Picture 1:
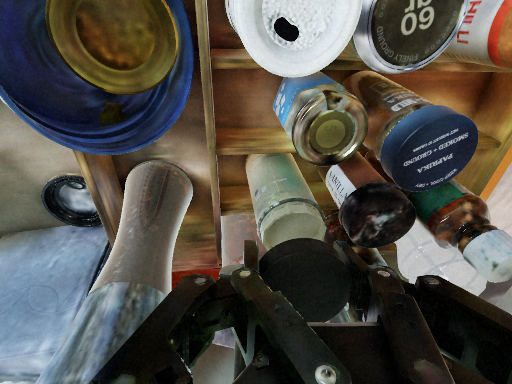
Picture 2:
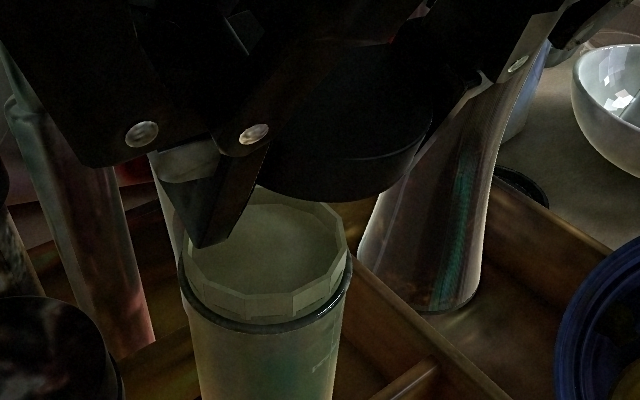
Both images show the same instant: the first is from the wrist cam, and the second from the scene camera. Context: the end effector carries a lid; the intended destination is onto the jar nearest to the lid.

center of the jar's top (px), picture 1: (294, 236)
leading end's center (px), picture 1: (299, 277)
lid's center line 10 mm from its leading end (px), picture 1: (303, 290)
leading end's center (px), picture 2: (308, 116)
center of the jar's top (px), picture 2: (265, 235)
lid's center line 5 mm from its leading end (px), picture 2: (313, 99)
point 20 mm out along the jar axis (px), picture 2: (264, 176)
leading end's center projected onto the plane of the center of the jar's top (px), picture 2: (302, 237)
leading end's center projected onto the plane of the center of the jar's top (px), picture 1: (284, 229)
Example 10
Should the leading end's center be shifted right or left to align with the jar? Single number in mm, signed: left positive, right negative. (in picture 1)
-5.1
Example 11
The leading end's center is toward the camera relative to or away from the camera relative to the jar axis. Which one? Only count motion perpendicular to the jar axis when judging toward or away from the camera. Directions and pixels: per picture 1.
toward
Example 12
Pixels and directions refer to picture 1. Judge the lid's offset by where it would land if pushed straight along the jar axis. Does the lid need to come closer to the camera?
No.
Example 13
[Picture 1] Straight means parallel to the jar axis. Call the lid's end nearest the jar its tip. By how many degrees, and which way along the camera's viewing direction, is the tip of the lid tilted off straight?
14° away from the camera
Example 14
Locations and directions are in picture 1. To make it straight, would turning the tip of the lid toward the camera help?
Yes
